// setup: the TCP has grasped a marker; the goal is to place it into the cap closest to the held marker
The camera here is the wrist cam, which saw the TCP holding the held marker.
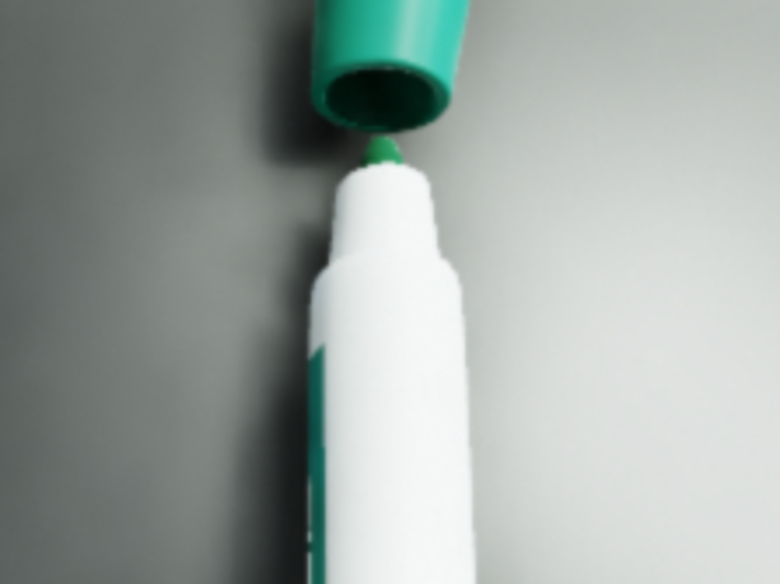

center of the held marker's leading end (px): (381, 143)
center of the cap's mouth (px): (379, 99)
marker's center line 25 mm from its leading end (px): (385, 317)
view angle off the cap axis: 59°
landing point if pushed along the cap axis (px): (384, 123)
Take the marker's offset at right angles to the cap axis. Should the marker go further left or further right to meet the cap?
left
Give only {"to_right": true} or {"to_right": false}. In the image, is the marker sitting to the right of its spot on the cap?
{"to_right": true}
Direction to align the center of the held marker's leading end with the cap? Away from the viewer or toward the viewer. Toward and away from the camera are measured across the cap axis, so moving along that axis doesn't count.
toward
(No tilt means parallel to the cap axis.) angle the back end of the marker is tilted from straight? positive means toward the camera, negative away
+9°
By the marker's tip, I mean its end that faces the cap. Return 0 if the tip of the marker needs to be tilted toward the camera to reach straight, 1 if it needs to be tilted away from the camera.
0
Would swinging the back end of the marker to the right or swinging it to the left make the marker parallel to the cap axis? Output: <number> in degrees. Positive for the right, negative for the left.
-8
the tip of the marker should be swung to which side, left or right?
right
